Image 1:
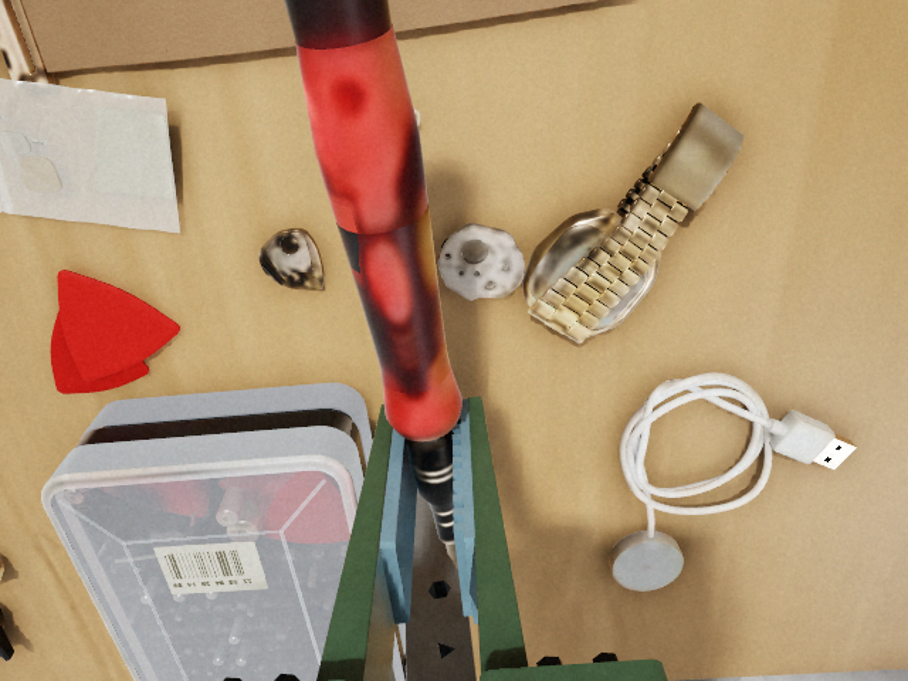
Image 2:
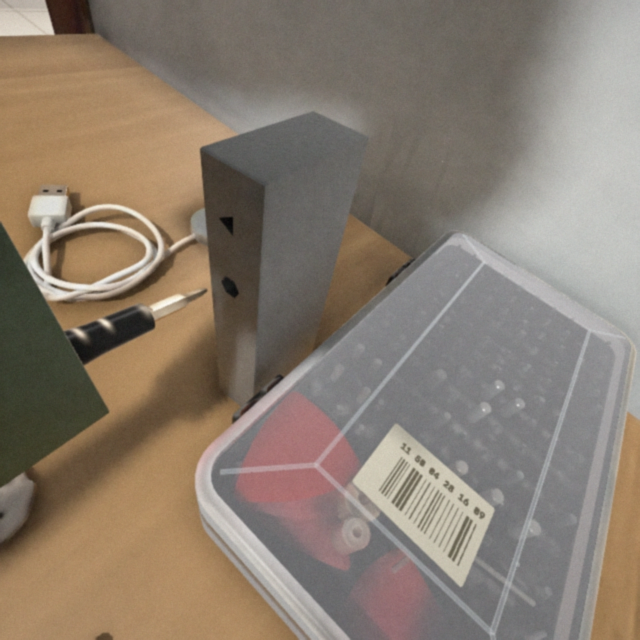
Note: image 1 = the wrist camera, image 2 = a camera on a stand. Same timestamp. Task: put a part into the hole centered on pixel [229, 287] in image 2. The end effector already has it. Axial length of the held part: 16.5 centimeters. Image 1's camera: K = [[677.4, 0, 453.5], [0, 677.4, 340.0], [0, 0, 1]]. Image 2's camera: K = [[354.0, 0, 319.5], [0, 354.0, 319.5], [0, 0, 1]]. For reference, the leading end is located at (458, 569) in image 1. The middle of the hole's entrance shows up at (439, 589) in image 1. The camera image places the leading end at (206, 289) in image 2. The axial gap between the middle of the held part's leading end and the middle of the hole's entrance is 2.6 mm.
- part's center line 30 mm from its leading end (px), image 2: (96, 338)
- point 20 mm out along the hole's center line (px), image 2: (166, 329)
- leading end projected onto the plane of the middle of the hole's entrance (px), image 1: (459, 575)
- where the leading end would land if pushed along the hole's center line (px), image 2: (213, 285)
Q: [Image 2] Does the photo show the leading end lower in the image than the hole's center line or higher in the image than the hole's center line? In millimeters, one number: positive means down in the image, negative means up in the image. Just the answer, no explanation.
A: -3
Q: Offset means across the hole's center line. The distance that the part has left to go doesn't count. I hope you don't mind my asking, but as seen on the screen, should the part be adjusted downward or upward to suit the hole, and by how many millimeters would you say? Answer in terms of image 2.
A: Downward, 3 mm
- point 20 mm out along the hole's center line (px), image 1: (428, 539)
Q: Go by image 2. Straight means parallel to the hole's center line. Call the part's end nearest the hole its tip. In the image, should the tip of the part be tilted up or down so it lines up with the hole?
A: up
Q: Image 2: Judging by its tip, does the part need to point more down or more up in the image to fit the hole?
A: up
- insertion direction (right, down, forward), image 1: [0.14, 0.86, 0.49]
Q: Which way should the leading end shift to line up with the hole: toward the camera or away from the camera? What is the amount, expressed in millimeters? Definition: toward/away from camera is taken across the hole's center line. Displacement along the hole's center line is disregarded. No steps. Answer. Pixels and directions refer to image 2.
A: toward, 7 mm
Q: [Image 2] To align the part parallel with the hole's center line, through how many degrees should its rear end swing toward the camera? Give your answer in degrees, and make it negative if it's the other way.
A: -9
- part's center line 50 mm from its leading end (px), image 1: (435, 460)
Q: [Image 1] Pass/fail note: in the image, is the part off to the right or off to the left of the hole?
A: Off to the right
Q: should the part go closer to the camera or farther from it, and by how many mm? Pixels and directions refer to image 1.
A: closer to the camera, 3 mm
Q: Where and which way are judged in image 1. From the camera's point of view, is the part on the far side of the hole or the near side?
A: The far side
